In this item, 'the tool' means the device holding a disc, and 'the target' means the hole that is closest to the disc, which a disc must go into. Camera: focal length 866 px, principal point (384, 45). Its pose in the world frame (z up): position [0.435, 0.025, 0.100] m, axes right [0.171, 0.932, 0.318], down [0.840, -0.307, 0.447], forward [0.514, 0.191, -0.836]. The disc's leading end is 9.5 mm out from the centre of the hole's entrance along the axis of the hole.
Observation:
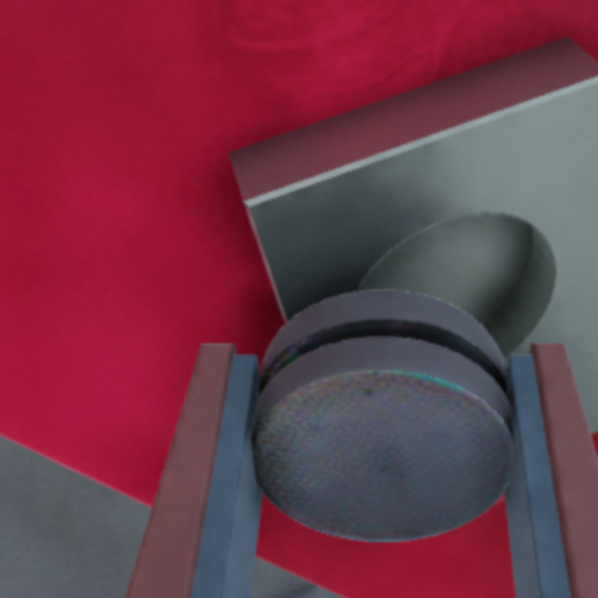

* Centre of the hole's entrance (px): (453, 305)
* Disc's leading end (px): (383, 377)
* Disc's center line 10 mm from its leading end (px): (382, 442)
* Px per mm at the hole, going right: 6.7
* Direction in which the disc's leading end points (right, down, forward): [0.01, -0.48, 0.88]
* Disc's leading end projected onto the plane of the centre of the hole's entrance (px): (362, 327)
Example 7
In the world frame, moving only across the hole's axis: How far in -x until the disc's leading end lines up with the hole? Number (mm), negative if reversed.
-2.8
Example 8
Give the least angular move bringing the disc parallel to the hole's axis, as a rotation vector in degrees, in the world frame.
[-19, 3, 0]
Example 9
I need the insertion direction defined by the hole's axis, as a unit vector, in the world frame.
[0.00, 0.00, -1.00]
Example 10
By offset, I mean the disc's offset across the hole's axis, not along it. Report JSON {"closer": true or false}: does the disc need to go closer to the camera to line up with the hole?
{"closer": false}
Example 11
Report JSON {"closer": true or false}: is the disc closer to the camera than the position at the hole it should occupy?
{"closer": true}
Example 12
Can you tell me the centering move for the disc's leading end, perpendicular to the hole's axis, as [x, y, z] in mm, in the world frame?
[2.8, 14.0, 0.0]
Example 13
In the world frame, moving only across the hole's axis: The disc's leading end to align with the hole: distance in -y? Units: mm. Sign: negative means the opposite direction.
-14.0
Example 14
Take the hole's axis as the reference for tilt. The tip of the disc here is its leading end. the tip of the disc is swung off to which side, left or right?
right
